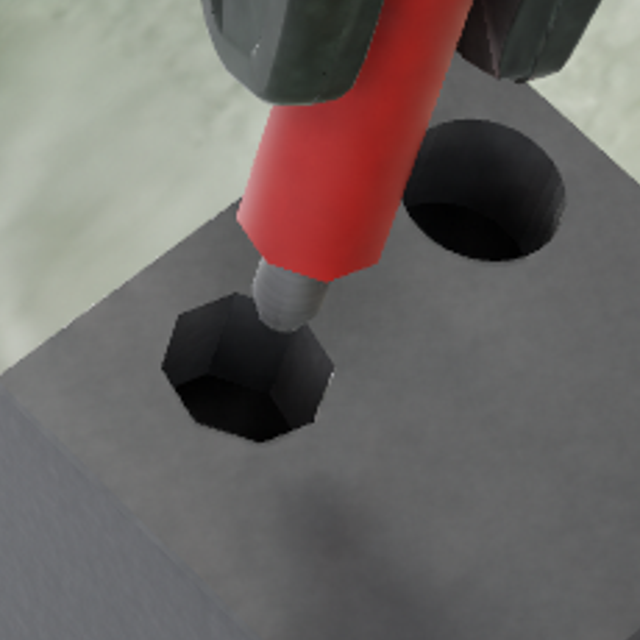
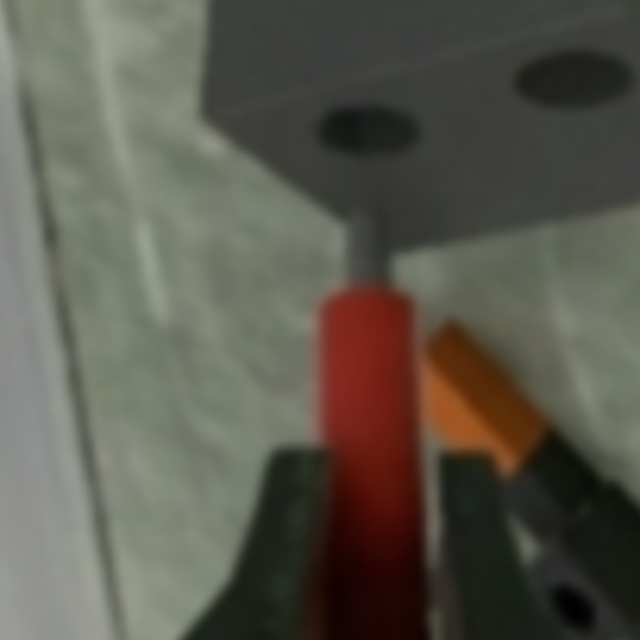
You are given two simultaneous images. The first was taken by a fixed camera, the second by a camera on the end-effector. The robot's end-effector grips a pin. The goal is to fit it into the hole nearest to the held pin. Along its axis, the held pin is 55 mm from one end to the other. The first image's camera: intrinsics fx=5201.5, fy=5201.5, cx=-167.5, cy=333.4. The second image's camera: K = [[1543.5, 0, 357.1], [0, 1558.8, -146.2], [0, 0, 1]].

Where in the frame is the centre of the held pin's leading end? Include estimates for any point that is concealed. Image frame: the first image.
(280, 315)
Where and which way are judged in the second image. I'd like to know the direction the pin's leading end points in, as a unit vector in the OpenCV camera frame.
[-0.01, -0.76, 0.65]
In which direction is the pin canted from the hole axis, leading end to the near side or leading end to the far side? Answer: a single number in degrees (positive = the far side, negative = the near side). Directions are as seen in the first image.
-4
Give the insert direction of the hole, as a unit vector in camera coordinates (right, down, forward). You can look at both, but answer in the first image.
[-0.13, 0.53, 0.84]
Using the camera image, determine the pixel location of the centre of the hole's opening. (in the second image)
(367, 131)
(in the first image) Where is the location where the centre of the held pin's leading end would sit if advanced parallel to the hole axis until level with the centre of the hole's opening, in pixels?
(255, 381)
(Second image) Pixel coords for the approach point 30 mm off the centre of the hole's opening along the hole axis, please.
(364, 360)
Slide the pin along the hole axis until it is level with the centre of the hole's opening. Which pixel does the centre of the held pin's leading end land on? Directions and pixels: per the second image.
(369, 136)
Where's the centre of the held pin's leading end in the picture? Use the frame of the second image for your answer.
(368, 211)
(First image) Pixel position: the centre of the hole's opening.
(248, 367)
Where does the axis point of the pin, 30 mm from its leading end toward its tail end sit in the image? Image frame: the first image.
(358, 88)
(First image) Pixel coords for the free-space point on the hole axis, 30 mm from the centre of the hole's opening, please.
(321, 169)
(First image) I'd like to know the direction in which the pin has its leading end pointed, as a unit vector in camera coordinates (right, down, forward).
[-0.13, 0.59, 0.80]
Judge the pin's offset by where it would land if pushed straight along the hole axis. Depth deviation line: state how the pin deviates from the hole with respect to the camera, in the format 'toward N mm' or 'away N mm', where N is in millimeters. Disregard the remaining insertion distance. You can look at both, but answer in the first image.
toward 1.1 mm
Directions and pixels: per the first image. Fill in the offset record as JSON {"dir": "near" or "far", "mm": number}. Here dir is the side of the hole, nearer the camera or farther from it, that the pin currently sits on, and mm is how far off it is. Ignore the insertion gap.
{"dir": "near", "mm": 1.1}
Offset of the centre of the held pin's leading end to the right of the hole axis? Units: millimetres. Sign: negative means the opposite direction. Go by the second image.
0.2
